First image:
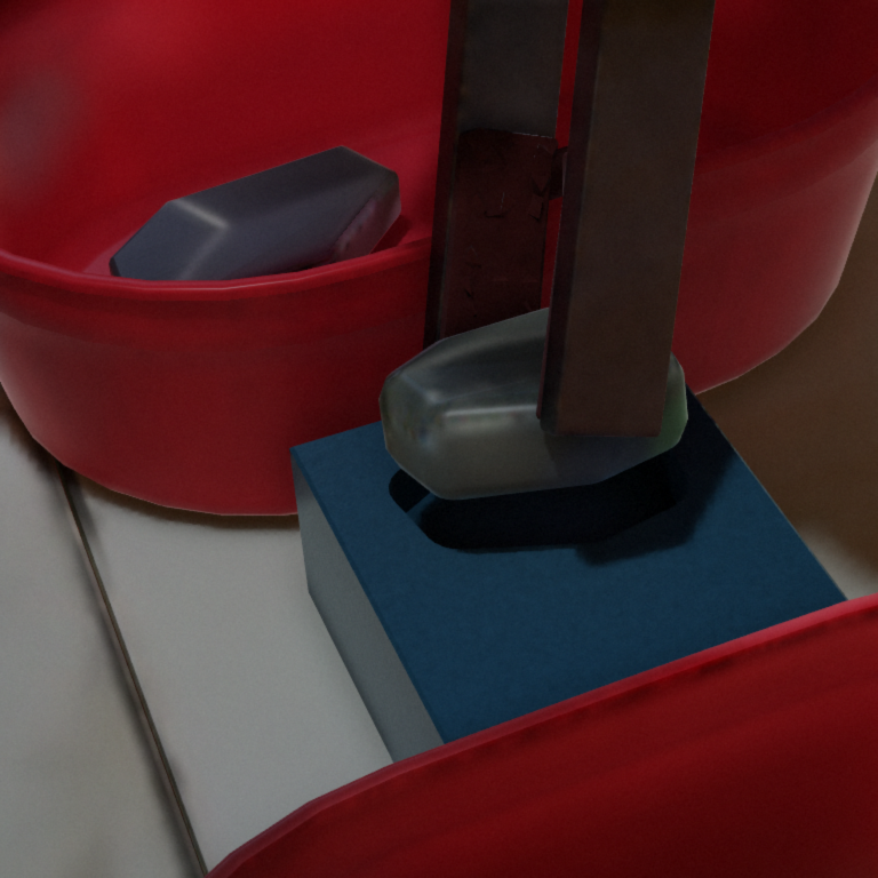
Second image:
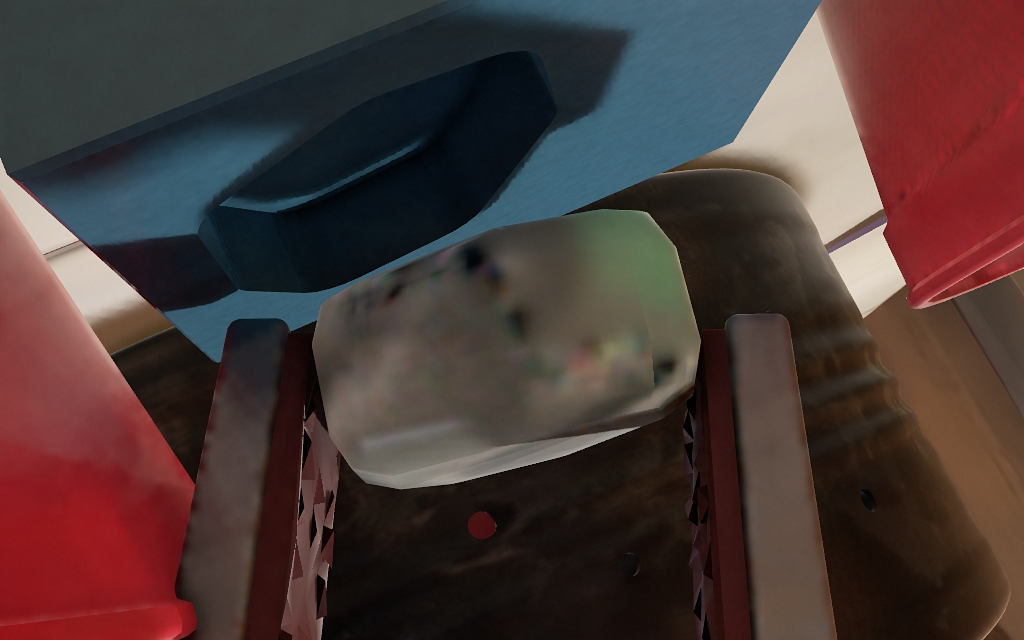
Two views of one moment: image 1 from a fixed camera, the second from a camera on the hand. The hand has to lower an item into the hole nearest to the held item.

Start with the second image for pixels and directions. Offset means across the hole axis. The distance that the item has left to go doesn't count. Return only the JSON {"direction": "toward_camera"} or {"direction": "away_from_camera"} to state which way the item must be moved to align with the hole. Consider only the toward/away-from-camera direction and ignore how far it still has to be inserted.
{"direction": "toward_camera"}
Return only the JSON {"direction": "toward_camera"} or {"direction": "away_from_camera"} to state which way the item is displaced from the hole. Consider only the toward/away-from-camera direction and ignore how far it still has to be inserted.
{"direction": "away_from_camera"}
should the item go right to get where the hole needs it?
no
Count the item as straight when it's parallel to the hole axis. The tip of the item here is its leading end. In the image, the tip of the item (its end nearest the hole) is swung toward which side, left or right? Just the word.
right
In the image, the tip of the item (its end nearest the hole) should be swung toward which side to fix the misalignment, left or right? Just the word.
left
